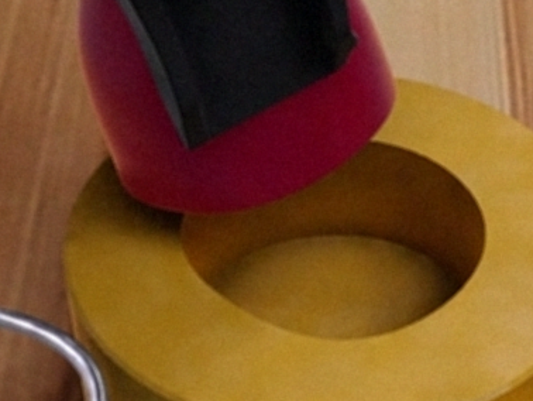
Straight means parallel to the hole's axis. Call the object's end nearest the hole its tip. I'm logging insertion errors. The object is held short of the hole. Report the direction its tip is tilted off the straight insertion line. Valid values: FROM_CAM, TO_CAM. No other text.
TO_CAM

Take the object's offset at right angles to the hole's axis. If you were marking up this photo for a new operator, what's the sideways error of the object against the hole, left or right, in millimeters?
Left, 10.3 mm

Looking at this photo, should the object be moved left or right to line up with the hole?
It should be moved right.

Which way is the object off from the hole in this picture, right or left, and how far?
Left, 10.3 mm

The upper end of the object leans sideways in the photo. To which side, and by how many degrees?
Left, 18°

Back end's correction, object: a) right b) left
a

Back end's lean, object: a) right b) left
b

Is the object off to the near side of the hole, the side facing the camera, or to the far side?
far

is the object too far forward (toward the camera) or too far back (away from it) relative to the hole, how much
too far back, 13.0 mm
